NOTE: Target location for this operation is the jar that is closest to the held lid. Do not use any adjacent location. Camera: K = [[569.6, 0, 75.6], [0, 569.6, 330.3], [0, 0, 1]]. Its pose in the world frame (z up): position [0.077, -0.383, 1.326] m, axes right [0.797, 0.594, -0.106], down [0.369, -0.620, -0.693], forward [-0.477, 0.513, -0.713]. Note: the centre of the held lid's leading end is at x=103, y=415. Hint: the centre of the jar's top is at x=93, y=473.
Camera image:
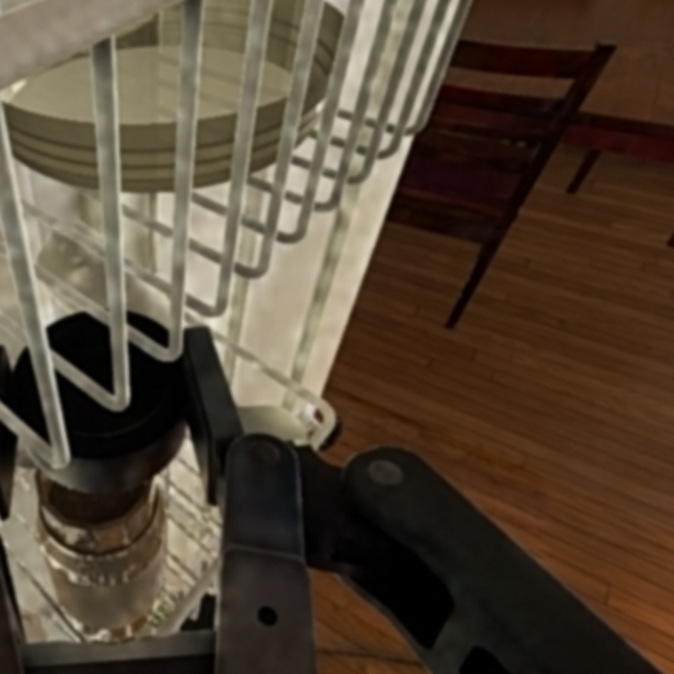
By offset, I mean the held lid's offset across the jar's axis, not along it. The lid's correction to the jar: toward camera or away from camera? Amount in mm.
Away from camera, 6 mm.
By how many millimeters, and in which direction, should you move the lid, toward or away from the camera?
6 mm away from the camera
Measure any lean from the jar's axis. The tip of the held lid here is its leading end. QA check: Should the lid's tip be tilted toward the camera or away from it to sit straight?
The tip should be tilted 4.2° toward the camera.
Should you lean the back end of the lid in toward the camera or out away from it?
away
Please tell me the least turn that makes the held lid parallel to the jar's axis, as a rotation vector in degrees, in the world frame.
[-3, -2, 0]
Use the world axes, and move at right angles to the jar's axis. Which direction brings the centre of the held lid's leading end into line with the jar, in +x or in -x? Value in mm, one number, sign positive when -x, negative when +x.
8
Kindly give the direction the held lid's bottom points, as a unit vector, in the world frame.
[-0.04, 0.06, -1.00]
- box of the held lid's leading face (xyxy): [21, 349, 188, 493]
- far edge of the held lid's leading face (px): x=93, y=350
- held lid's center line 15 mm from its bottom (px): x=99, y=383
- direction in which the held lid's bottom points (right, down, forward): [0.11, 0.64, 0.76]
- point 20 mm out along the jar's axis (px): x=88, y=438
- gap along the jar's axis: 39 mm
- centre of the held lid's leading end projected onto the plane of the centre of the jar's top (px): x=112, y=487
